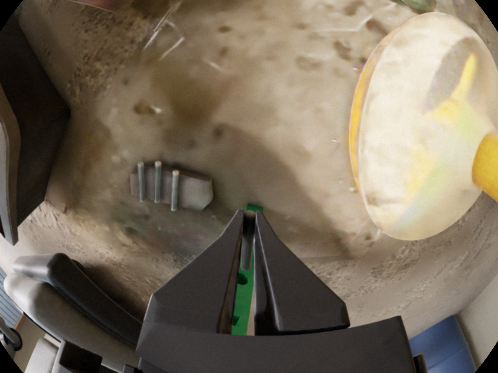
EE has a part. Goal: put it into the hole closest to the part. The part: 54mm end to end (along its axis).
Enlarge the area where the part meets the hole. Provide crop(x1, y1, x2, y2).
crop(210, 220, 310, 320)
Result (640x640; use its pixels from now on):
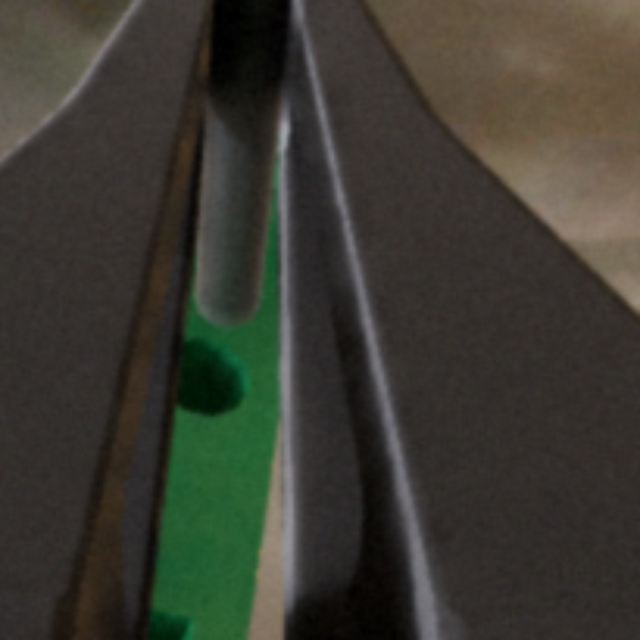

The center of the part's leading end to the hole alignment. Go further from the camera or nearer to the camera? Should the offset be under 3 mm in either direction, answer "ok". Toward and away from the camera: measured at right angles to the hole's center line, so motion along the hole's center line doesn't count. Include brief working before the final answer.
Leading end at (226, 307), hole at (203, 376)
Gap along the axis ≈ 15.2 mm
Pushed straight in, it lands at (199, 376)
Its miss has a component of 2.0 px nearer to the camera
Scale that way ≈ 6.43 px/mm
Offset = 2.0 / 6.43 = 0.3 mm
=> ok

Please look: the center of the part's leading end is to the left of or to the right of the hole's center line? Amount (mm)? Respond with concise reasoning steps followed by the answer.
Leading end at (226, 307), hole at (203, 376)
Gap along the axis ≈ 15.2 mm
Pushed straight in, it lands at (199, 376)
Its miss has a component of 4.1 px to the left
Scale that way ≈ 8.14 px/mm
Offset = 4.1 / 8.14 = 0.5 mm
=> Left, 0.5 mm

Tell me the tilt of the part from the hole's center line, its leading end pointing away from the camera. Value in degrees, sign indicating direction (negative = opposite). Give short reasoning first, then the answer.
Leading end at (226, 307)
30 mm back along its center line: (240, 140)
If it were straight, that would be at (294, 133)
The difference has a component of 21.0 px nearer to the camera
At about 6.93 px/mm, that's 21.0 / 6.93 = 3.0 mm
Its rear end leans asin(3.0 / 30) = 6° that way, so its leading end points further from the camera
=> 6

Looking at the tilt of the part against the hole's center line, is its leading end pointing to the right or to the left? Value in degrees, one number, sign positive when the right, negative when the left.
9

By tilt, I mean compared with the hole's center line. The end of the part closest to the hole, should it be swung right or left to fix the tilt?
It should be swung left.
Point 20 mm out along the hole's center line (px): (241, 283)
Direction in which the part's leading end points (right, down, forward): [-0.06, 0.84, 0.55]
